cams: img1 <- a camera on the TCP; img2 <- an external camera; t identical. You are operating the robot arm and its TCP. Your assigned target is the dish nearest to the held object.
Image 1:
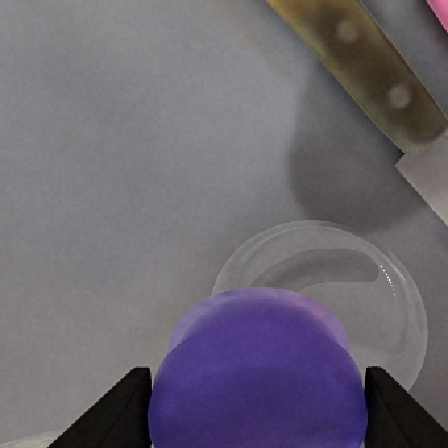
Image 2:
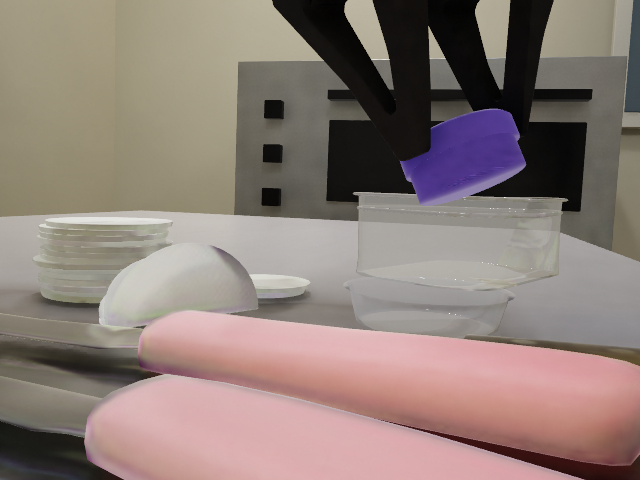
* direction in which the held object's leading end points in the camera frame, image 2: [0.31, 0.93, -0.18]
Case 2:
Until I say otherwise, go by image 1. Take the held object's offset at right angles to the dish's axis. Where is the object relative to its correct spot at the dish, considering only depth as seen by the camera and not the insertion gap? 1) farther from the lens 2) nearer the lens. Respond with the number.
2
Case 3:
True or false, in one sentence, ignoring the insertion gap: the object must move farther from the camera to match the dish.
True, it must move farther from the camera.
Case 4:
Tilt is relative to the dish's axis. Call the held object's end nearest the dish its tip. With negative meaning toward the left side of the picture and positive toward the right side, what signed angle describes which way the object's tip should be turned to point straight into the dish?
+16°
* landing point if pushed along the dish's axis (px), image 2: (465, 293)
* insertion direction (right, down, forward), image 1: [0.18, -0.11, 0.98]
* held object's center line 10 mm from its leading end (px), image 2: (461, 158)
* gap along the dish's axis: 37.6 mm
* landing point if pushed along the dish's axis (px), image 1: (287, 285)
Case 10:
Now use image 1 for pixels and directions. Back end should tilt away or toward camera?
toward
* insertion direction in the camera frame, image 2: [-0.04, 1.00, 0.08]
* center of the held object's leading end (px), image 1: (259, 351)
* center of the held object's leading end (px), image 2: (472, 184)
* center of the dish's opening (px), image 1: (314, 326)
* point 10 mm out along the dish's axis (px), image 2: (428, 261)
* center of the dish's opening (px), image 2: (427, 289)
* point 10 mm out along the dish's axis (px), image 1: (310, 344)
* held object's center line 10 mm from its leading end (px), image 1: (258, 394)
